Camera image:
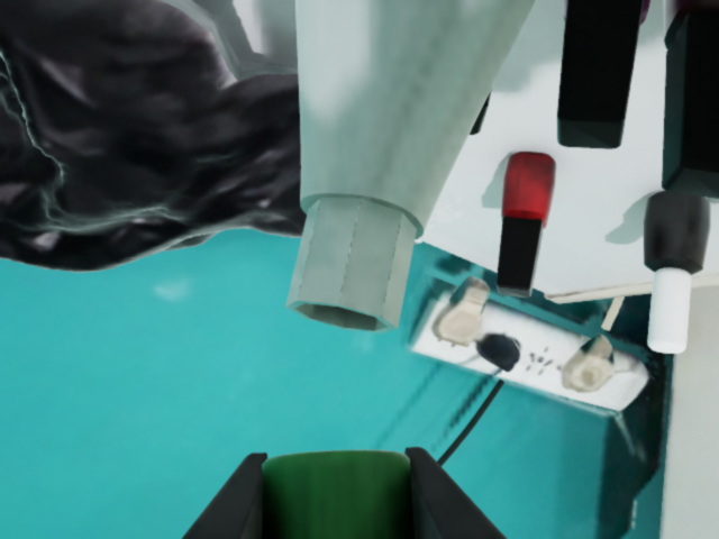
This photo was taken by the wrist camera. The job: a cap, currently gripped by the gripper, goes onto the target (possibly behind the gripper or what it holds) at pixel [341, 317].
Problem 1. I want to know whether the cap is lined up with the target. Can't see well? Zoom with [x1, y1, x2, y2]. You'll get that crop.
[130, 199, 470, 539]
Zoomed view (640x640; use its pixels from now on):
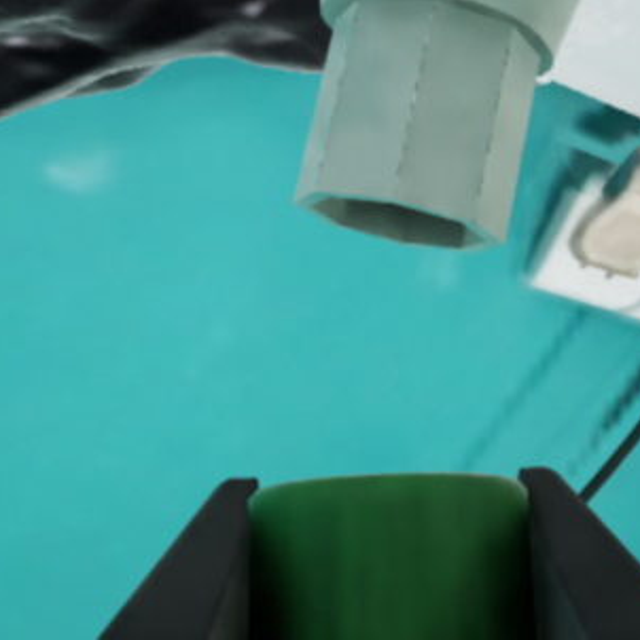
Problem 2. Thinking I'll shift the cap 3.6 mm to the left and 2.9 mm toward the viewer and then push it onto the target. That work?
No. Swing the cap's tail end 14° to the left and 5° away from the viewer, pivoting on its leading end. Then make that move, and push it straight on.
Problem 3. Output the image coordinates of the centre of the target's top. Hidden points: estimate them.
[397, 223]
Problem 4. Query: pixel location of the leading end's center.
[387, 484]
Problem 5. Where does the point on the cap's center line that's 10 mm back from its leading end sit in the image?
[391, 615]
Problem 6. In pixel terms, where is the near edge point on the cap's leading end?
[389, 470]
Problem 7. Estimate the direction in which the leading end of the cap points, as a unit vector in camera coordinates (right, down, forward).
[-0.04, -0.94, 0.34]
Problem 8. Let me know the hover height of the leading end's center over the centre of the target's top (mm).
20.7
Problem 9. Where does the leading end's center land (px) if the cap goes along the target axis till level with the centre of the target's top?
[437, 239]
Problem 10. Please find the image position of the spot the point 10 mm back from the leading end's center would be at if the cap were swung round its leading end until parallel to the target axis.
[361, 612]
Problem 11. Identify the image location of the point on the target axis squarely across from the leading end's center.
[343, 474]
